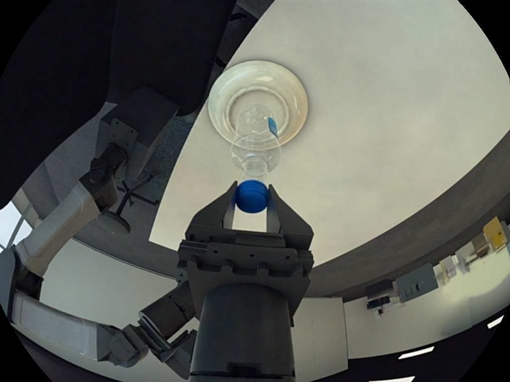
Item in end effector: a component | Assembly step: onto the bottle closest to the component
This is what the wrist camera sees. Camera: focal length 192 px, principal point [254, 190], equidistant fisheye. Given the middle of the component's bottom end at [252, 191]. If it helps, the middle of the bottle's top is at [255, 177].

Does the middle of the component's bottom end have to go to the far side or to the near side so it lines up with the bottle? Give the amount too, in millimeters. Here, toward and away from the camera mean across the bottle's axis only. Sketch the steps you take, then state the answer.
Leading end at [252, 191], bottle at [255, 177]
Gap along the axis ≈ 23.0 mm
Pushed straight on, it lands at [252, 175]
Its miss has a component of 1.1 px to the near side
Scale that way ≈ 0.67 px/mm
Offset = 1.1 / 0.67 = 1.6 mm
Answer: far side, 1.6 mm

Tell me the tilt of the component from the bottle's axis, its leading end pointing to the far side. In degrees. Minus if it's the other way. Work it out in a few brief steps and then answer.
If it were straight, the component would be seen about 48° from end-on
It's seen about 44° from end-on
Its rear end leans 48 - 44 = 4° to the near side, so its leading end points to the far side
Answer: +4
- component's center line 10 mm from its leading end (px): [251, 198]
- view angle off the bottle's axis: 44°
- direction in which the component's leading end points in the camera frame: [0.02, -0.69, 0.73]
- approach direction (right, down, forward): [0.02, -0.74, 0.67]
